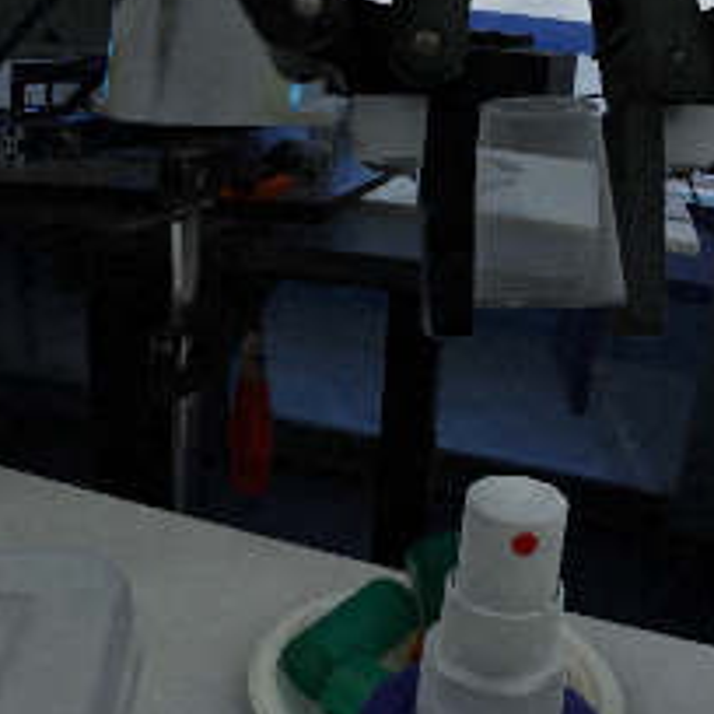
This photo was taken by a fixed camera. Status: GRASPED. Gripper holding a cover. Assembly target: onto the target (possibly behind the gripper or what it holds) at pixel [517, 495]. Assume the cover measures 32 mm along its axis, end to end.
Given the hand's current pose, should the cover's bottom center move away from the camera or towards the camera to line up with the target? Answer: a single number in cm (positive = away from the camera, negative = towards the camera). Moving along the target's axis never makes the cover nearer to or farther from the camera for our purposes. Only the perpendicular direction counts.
0.05

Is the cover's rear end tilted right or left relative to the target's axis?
left

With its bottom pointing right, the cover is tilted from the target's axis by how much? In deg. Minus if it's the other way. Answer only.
8

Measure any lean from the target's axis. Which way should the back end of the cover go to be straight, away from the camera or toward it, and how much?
Toward the camera, 12 degrees.

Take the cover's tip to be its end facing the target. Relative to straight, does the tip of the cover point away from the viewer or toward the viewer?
toward
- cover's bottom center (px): (544, 303)
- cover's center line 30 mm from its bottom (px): (539, 114)
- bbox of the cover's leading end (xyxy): [462, 298, 625, 308]
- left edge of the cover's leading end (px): (462, 304)
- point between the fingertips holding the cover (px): (537, 332)
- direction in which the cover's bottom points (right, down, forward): [0.03, 0.98, 0.22]
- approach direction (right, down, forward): [-0.09, 0.90, 0.43]
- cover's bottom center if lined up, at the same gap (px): (543, 302)
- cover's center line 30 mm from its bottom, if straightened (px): (567, 115)
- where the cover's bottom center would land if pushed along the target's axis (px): (518, 497)
